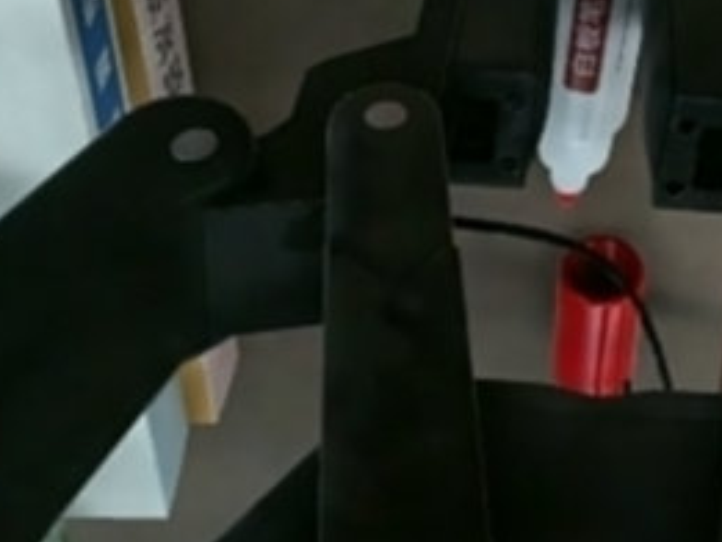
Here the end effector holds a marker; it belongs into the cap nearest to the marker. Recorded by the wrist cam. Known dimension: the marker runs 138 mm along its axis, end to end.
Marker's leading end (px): (565, 201)
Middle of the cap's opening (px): (602, 268)
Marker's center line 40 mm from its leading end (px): (590, 40)
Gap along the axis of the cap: 14.9 mm
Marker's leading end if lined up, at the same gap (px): (607, 213)
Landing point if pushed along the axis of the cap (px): (561, 256)
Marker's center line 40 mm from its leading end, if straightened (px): (576, 34)

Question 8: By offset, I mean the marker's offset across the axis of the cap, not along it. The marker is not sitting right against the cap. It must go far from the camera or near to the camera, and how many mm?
Near to the camera, by 2.3 mm.

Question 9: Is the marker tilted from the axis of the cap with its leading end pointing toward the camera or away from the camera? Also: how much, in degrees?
Away, 2 degrees

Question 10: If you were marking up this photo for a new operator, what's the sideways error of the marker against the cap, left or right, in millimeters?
Left, 8.0 mm

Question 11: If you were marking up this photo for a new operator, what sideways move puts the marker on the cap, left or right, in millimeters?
Right, 8.0 mm

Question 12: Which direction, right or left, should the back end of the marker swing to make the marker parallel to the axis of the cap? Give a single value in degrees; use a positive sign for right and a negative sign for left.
-4

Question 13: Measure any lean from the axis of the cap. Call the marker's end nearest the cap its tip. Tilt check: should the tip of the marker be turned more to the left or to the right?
right
